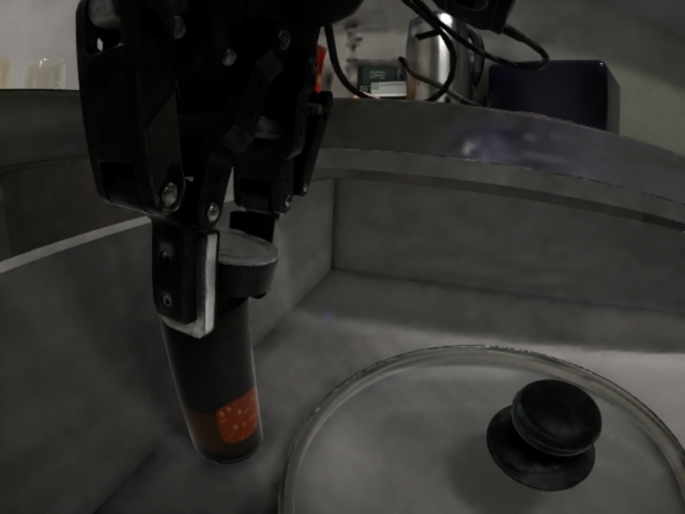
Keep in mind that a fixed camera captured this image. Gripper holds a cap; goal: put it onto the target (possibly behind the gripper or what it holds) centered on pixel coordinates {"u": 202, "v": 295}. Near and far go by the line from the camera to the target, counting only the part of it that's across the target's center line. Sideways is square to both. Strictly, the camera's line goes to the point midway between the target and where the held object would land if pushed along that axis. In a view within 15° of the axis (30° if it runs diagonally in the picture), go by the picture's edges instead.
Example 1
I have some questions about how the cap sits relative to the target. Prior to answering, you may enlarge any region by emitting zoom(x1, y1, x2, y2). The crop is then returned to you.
zoom(110, 160, 400, 450)
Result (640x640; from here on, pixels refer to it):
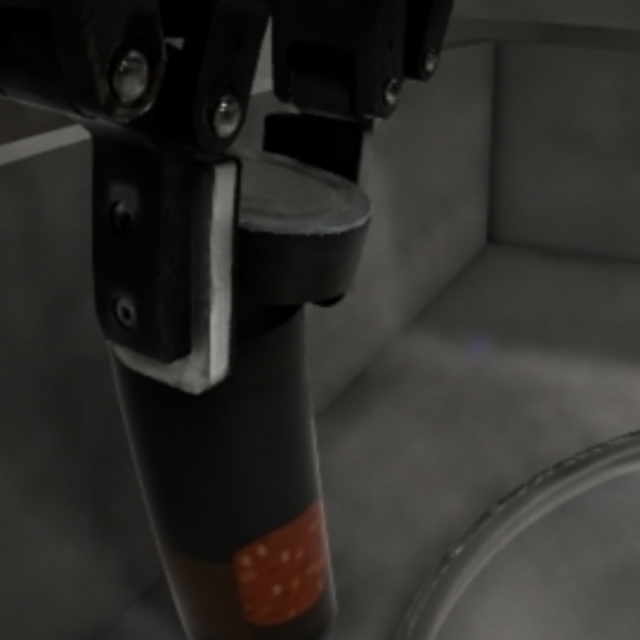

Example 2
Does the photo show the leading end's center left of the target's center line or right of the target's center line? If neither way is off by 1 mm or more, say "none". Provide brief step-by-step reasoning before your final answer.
Leading end at (248, 250), target at (202, 300)
Gap along the axis ≈ 12.7 mm
Pushed straight on, it lands at (254, 315)
Its miss has a component of 49.7 px right
Scale that way ≈ 5.19 px/mm
Offset = 49.7 / 5.19 = 9.6 mm
Answer: right

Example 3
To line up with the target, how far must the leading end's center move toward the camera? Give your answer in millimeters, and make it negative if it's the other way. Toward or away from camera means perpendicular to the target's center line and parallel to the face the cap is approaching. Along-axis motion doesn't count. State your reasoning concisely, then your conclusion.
Leading end at (248, 250), target at (202, 300)
Gap along the axis ≈ 12.7 mm
Pushed straight on, it lands at (254, 315)
Its miss has a component of 19.5 px toward the camera
Scale that way ≈ 2.21 px/mm
Offset = 19.5 / 2.21 = 8.8 mm
Answer: -8.8

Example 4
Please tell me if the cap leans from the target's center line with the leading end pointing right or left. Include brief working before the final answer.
Leading end at (248, 250)
10 mm back along its center line: (257, 198)
If it were straight, that would be at (244, 196)
The difference has a component of 12.3 px right
At about 5.66 px/mm, that's 12.3 / 5.66 = 2.2 mm
Its upper end leans asin(2.2 / 10) = 13° that way, so its leading end points left
Answer: left

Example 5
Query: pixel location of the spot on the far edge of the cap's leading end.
(243, 210)

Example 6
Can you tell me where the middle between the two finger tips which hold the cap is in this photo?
(242, 335)

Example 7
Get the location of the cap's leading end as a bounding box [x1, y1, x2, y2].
[137, 208, 357, 304]

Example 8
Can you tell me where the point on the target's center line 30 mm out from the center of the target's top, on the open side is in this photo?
(188, 147)

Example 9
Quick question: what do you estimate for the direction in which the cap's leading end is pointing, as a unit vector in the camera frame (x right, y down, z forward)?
[-0.27, 0.92, 0.27]
